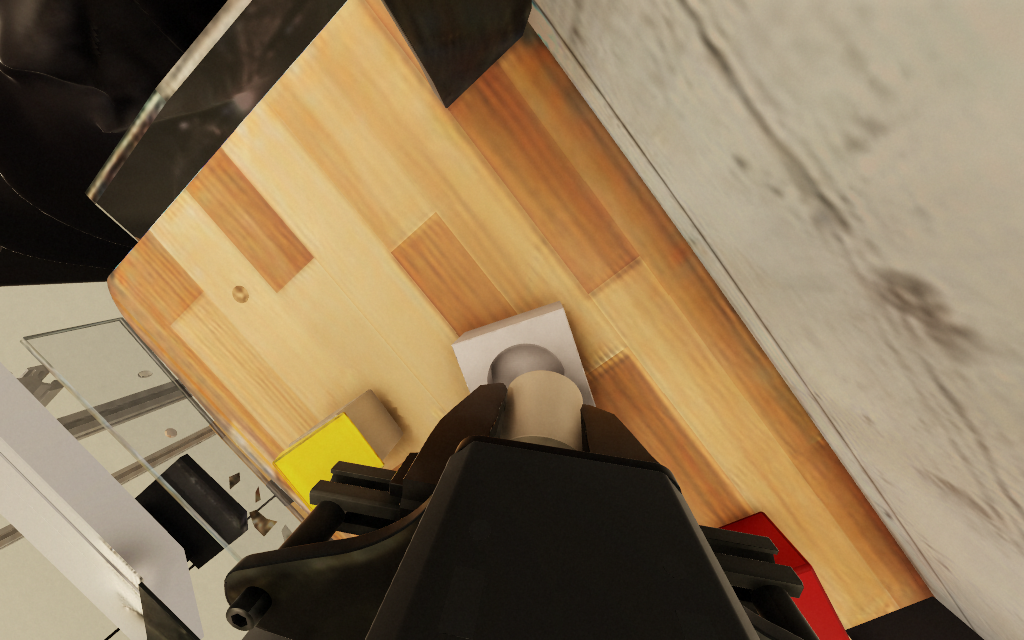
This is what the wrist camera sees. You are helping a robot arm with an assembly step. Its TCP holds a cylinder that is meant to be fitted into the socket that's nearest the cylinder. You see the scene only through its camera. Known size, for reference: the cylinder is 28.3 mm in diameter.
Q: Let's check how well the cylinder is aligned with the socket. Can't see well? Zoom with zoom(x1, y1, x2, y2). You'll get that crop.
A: zoom(410, 280, 640, 510)
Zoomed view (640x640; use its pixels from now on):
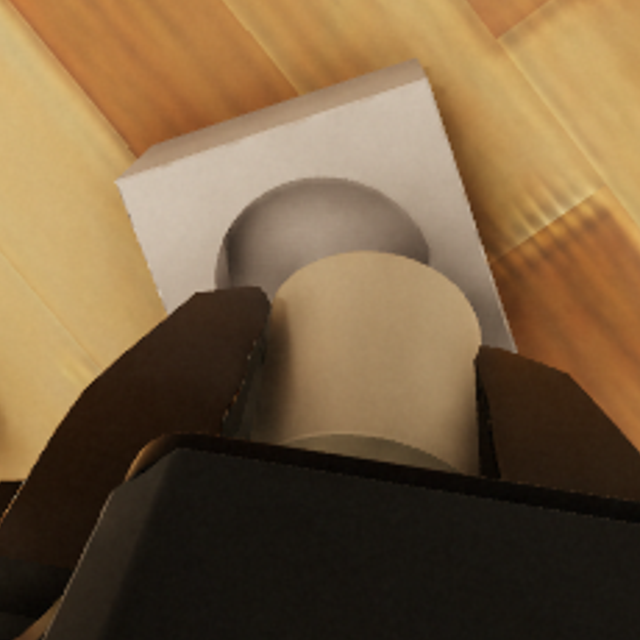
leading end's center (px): (371, 334)
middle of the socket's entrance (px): (324, 283)
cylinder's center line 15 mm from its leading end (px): (365, 423)
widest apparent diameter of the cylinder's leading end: 214 px
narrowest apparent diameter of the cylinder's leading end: 160 px
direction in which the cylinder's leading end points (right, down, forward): [0.14, -0.47, 0.87]
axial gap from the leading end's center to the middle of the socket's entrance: 12.0 mm
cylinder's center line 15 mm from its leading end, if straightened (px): (373, 390)
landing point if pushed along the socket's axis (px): (370, 298)

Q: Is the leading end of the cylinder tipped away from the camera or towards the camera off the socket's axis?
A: towards

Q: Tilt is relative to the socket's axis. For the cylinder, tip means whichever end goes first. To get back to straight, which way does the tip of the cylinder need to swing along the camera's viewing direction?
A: Away from the camera

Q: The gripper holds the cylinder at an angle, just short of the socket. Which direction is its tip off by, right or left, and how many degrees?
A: Right, 3 degrees

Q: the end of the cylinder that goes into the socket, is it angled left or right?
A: right

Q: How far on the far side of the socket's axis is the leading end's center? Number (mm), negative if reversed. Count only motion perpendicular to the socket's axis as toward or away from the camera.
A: 1.9
